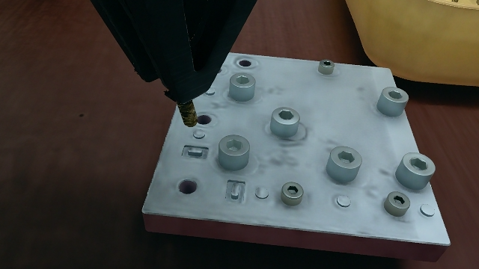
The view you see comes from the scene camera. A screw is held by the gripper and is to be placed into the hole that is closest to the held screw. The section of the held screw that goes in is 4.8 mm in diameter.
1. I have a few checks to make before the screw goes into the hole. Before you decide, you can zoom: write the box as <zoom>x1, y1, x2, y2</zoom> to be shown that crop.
<zoom>100, 60, 250, 210</zoom>
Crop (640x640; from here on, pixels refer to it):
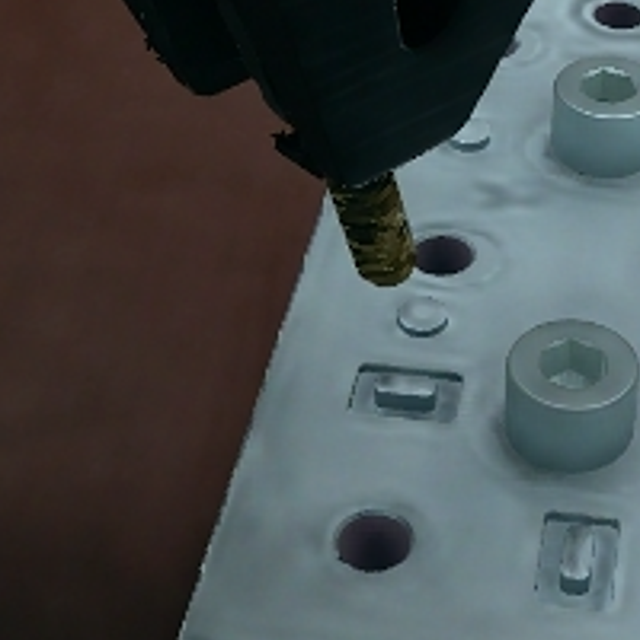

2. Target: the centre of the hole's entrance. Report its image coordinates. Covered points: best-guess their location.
(373, 540)

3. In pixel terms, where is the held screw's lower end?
(389, 270)

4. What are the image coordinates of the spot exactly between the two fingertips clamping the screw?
(319, 86)

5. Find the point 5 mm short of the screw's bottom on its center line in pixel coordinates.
(376, 230)

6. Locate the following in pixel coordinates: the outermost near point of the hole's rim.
(374, 570)

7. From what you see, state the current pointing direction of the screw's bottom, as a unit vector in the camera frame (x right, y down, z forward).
[0.10, 0.59, 0.80]

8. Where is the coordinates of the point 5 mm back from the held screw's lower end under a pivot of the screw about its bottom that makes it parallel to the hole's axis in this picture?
(388, 221)

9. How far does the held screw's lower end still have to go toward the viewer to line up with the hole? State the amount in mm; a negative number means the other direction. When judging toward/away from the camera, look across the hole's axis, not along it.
2.5

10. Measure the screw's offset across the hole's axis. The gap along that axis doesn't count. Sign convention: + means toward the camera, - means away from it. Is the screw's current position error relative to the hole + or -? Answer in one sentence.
The error is -.

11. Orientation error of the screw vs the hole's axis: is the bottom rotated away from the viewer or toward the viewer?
away

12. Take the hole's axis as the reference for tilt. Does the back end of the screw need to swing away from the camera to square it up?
Yes

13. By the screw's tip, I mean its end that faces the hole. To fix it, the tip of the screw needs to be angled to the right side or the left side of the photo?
It needs to be angled to the left side.

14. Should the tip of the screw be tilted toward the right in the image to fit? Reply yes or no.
no

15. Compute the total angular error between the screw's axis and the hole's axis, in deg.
14 degrees
